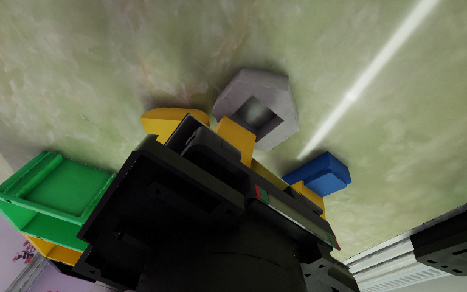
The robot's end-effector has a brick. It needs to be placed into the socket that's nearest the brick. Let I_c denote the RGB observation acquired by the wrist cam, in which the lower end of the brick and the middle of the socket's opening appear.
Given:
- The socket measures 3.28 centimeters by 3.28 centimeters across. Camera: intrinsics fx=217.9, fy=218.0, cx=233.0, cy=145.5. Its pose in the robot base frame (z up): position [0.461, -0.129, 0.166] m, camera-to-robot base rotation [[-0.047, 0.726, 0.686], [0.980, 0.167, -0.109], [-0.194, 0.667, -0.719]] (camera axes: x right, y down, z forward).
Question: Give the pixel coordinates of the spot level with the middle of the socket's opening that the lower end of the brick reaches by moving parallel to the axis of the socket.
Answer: (231, 135)
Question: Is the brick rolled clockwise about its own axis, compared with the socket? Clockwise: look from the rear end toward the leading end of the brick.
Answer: no
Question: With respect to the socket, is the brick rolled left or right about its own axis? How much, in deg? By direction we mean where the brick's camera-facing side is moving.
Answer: 5° left
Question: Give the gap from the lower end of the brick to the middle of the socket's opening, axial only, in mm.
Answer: 2.6
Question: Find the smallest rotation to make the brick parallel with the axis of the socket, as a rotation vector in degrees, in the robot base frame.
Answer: [0, 0, 0]
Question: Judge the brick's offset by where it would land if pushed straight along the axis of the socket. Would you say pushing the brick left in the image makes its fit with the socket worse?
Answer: Yes
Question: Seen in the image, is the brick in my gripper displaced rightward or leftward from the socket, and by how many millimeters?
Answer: Leftward, 15.3 mm
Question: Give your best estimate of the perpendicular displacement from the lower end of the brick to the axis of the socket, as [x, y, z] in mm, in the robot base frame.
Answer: [-19.0, 18.0, 0.0]
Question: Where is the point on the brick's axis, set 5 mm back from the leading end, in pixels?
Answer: (229, 140)
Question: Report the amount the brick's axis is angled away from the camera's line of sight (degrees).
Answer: 42
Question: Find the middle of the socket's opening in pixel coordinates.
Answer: (254, 120)
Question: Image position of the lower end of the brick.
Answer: (230, 137)
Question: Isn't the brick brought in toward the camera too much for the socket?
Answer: No
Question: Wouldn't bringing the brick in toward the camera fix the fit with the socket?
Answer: Yes
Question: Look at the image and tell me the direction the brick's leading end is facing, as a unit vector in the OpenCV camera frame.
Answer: [0.20, -0.66, 0.72]
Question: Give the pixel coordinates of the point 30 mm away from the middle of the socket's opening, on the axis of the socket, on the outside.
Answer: (249, 145)
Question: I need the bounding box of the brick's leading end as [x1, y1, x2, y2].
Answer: [207, 115, 256, 155]
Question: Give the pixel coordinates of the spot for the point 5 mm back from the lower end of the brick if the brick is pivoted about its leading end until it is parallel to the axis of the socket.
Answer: (229, 140)
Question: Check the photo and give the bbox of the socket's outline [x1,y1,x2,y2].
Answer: [226, 94, 284, 142]
